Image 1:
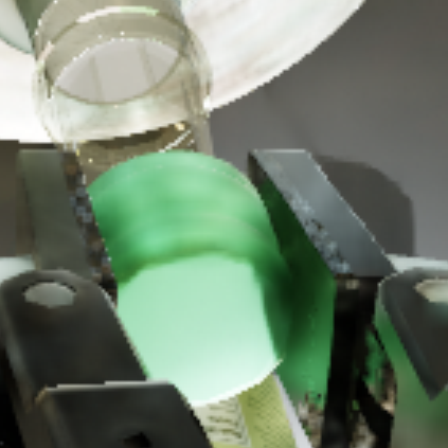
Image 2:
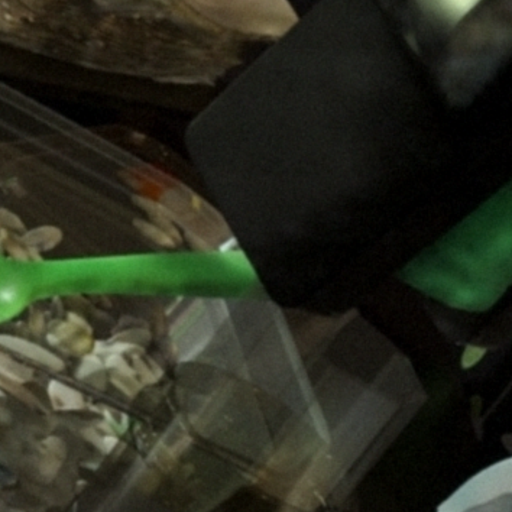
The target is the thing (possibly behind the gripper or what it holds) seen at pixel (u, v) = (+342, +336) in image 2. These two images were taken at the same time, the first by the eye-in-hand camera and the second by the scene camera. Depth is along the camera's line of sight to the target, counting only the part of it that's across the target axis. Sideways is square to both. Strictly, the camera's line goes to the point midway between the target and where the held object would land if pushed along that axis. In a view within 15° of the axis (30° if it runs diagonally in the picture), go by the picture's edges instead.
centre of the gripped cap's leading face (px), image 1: [164, 232]
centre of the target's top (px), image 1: [140, 161]
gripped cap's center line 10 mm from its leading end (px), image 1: [178, 283]
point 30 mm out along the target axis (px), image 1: [180, 316]
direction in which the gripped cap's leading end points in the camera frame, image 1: [-0.03, -0.53, 0.85]
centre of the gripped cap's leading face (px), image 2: [384, 227]
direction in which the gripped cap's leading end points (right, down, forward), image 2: [-0.55, 0.76, 0.33]
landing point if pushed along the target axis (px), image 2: [316, 316]
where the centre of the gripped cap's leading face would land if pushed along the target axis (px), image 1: [150, 178]
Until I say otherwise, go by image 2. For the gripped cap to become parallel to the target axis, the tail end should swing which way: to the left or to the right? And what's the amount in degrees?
1 deg left
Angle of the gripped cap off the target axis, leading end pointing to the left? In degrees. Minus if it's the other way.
1
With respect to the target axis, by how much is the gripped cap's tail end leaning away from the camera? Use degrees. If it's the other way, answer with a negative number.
-1
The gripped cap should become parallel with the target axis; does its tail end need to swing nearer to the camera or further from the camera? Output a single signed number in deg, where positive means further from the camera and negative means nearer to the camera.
1
